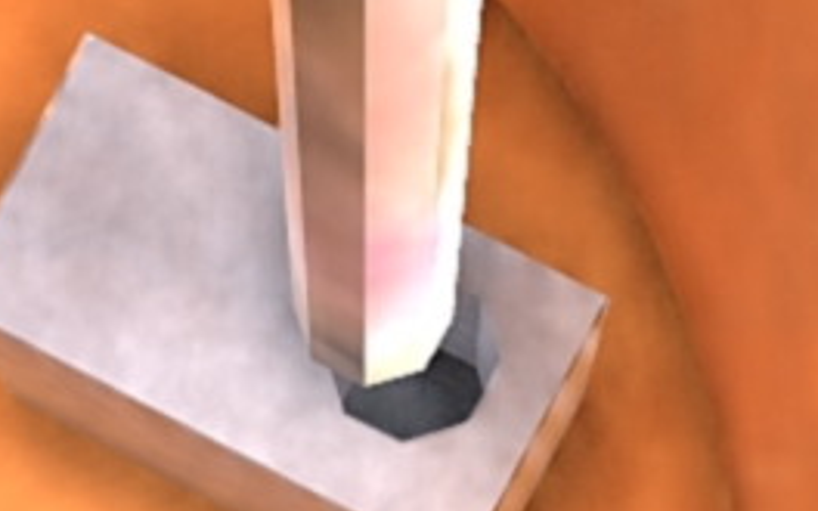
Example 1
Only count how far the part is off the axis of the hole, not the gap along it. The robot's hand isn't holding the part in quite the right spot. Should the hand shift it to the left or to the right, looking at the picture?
It should shift it to the right.
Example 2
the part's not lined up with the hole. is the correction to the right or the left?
to the right
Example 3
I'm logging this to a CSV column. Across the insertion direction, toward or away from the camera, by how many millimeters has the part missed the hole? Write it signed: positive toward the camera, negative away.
-2.6
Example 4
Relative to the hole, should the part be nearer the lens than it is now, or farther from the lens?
Nearer
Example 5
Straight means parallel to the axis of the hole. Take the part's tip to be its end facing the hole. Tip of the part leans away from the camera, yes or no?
No
